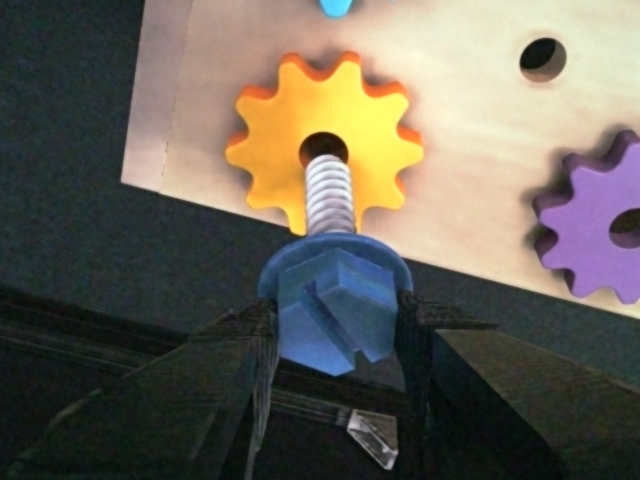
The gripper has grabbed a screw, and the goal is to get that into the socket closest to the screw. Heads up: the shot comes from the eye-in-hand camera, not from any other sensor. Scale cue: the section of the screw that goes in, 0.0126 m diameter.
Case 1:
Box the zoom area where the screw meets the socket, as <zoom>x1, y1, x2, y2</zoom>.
<zoom>240, 100, 460, 320</zoom>
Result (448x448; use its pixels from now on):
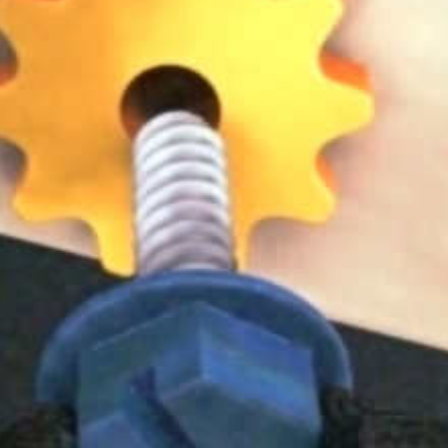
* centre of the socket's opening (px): (170, 112)
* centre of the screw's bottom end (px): (173, 144)
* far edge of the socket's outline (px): (165, 157)
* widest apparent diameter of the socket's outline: 101 px
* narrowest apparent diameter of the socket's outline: 92 px
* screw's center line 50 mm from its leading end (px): (188, 412)
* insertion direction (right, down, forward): [0.05, -0.53, 0.85]
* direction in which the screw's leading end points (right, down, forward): [-0.03, -0.65, 0.76]
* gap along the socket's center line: 1 mm
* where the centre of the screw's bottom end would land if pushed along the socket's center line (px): (174, 140)
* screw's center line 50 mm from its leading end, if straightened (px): (154, 358)

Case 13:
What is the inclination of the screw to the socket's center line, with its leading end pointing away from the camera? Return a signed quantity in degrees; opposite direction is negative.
-8

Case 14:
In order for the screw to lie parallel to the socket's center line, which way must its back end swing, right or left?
left

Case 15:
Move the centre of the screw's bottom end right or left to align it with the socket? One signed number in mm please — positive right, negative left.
-1

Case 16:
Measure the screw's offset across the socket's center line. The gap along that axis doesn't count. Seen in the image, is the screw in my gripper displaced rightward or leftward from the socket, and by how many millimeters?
Rightward, 1 mm

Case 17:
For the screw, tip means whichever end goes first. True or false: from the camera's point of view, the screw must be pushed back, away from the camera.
False

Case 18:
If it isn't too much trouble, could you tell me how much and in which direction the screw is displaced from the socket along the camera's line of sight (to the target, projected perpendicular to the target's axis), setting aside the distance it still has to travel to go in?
4 mm away from the camera
